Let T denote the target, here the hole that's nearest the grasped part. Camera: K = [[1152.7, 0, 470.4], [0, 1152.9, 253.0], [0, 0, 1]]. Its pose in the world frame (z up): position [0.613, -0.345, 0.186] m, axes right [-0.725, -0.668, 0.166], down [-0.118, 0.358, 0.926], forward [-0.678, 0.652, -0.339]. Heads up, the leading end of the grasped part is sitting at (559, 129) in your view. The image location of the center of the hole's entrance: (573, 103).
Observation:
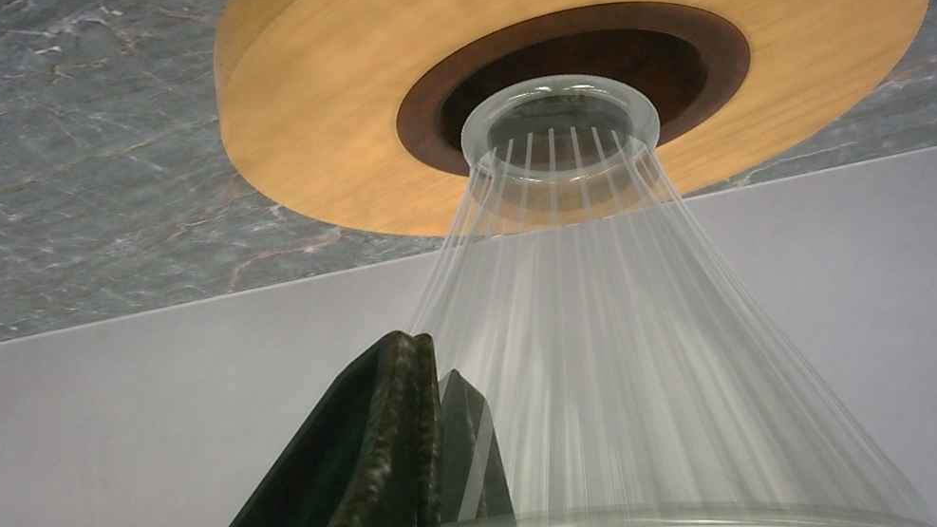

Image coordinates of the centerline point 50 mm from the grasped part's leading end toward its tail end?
(585, 408)
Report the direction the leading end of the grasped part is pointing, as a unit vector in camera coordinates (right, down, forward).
[-0.04, -0.89, 0.46]
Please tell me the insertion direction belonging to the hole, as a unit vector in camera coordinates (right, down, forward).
[-0.17, -0.93, 0.34]
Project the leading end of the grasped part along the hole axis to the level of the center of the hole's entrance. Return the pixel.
(553, 103)
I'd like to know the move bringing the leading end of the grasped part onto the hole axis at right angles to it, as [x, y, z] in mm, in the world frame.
[-3.4, -1.5, 0.0]
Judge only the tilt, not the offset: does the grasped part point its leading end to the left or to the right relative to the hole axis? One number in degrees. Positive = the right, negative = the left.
6
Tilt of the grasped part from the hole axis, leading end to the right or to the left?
Right
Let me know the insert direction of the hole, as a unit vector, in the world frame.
[0.00, 0.00, -1.00]
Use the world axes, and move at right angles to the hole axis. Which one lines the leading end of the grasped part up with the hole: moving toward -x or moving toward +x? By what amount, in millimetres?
-x, 3 mm
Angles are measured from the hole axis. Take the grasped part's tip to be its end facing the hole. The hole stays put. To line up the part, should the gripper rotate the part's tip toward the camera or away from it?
Rotate the tip 8° toward the camera.
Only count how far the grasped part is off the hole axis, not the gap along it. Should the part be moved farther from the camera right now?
Yes
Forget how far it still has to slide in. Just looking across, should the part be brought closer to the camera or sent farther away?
farther away
